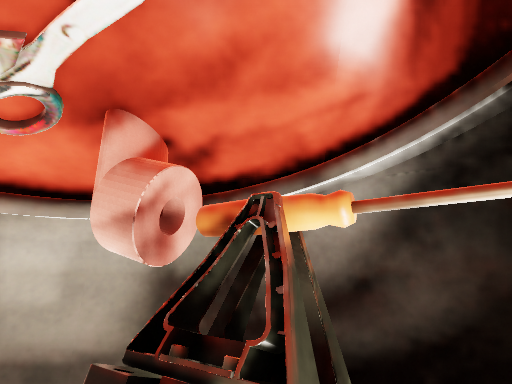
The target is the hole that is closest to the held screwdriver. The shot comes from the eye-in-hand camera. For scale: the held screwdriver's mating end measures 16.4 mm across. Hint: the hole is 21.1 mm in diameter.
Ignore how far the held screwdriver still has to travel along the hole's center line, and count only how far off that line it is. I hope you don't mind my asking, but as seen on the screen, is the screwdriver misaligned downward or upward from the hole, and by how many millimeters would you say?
Upward, 1.4 mm
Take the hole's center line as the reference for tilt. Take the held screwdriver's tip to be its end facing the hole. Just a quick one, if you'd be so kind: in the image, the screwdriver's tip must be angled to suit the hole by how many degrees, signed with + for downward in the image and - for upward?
-16°
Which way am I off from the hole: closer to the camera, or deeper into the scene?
Closer to the camera.
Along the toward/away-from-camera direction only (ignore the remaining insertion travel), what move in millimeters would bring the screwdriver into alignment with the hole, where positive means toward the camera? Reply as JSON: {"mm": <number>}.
{"mm": -1.5}
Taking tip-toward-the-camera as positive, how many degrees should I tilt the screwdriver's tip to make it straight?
11 degrees
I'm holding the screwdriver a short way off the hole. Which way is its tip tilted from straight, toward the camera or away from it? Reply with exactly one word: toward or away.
away
